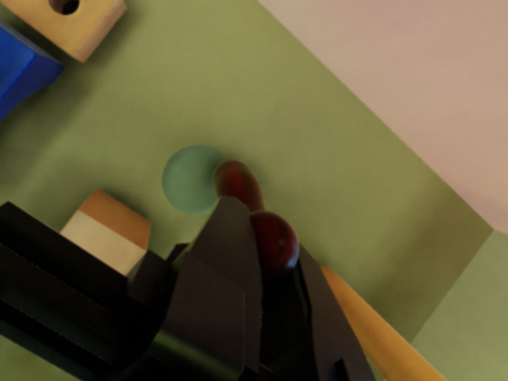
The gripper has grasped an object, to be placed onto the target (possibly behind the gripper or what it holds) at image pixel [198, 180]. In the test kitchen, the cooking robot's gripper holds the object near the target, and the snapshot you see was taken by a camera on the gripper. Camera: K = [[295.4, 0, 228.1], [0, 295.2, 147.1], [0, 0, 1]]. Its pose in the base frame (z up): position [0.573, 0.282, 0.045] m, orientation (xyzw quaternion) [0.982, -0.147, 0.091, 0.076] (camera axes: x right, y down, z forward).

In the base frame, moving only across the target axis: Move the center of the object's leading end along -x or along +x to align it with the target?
-x

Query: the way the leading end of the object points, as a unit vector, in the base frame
[0.08, 0.05, -1.00]

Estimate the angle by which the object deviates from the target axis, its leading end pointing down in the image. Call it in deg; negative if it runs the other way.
-4

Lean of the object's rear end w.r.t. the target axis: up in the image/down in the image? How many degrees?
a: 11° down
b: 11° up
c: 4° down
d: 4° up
c

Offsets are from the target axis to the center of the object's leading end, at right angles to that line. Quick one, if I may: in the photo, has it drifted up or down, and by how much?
Up, 2.0 mm

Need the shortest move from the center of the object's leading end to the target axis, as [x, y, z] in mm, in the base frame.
[-14.8, 2.3, 0.0]

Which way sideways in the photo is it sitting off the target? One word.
right

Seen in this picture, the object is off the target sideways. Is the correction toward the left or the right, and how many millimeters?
Toward the left, 14.9 mm

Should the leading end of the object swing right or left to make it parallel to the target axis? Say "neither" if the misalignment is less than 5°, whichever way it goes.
neither

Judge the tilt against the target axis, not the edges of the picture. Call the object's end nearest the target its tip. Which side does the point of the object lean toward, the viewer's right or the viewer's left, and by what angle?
The viewer's right, 4°

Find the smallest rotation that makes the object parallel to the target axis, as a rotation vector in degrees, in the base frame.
[-3, 5, 0]

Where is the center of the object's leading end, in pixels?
[230, 176]

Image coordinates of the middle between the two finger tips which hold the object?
[248, 241]

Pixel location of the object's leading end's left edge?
[212, 177]

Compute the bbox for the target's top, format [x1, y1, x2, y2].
[162, 145, 233, 215]

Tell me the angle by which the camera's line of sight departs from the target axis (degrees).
15

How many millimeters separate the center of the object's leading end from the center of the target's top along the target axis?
Hard to tell when looking along the axis: about 0 to 9 mm. A look from the side would help.

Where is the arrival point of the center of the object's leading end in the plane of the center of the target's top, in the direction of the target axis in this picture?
[229, 175]
